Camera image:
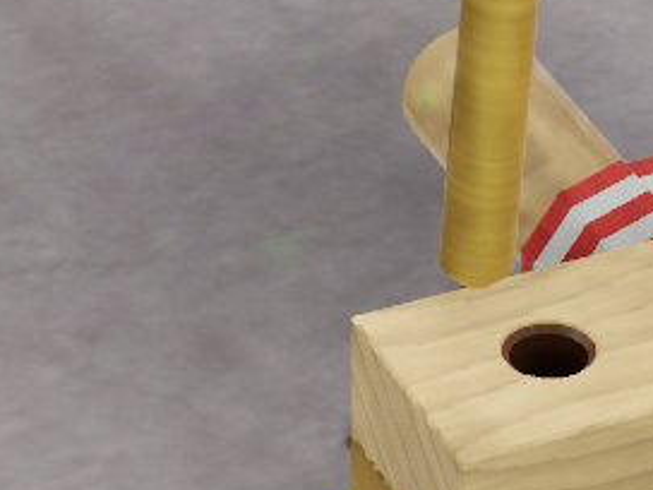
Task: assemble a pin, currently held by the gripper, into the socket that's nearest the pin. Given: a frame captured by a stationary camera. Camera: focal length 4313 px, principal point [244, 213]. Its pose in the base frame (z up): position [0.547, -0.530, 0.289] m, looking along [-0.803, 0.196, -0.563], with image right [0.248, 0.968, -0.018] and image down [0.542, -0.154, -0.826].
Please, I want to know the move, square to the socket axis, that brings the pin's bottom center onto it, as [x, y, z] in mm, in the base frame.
[-3.5, 7.5, 0.0]
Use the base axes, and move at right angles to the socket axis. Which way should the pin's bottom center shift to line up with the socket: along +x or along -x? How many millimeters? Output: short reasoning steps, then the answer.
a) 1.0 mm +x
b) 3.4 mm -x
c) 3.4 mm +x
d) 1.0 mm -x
Move right ≈ 6.1 mm, along [0.31, 0.95, 0.00]
Move farther from the camera ≈ 5.6 mm, along [-0.95, 0.31, 0.00]
x: 6.1 × 0.31 + 5.6 × -0.95 = -3.4 mm
Answer: b
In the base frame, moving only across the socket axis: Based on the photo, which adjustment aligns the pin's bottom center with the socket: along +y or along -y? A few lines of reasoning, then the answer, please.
Move right ≈ 6.1 mm, along [0.31, 0.95, 0.00]
Move farther from the camera ≈ 5.6 mm, along [-0.95, 0.31, 0.00]
y: 6.1 × 0.95 + 5.6 × 0.31 = 7.5 mm
Answer: +y
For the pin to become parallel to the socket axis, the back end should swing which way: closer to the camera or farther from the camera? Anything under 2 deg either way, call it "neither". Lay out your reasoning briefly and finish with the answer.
If it were straight, the pin would be seen about 55° from end-on
It's seen about 59° from end-on
Its back end leans 59 - 55 = 4° farther from the camera, so its bottom points closer to the camera
Answer: Closer
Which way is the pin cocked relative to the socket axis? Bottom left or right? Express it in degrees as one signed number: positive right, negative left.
-4
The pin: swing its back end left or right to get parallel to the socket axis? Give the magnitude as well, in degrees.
4 deg left
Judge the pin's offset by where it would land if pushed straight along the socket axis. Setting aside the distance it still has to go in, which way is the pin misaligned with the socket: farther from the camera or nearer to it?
Nearer
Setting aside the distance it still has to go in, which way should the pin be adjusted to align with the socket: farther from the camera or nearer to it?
Farther
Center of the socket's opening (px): [549, 349]
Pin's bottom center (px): [474, 278]
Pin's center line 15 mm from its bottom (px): [489, 113]
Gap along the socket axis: 10.8 mm
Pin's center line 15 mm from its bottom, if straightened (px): [477, 120]
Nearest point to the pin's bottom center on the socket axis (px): [551, 240]
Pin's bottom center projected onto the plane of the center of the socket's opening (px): [473, 388]
